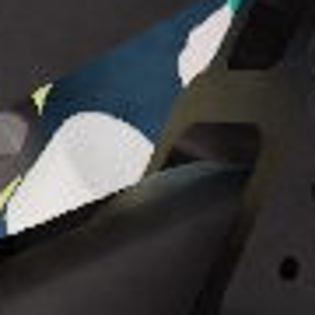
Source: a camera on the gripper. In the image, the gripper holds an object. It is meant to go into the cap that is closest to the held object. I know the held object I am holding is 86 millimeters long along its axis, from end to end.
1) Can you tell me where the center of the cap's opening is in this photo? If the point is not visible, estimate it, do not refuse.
(117, 159)
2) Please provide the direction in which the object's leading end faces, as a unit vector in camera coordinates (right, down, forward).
[-0.75, 0.57, 0.33]
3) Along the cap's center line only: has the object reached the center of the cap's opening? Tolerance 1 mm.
No
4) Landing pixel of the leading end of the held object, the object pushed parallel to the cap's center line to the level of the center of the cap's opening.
(135, 186)
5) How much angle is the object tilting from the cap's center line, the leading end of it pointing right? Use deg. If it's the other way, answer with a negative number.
-12.4
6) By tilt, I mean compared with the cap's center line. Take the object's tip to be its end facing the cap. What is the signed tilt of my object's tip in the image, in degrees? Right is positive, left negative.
-12.4°
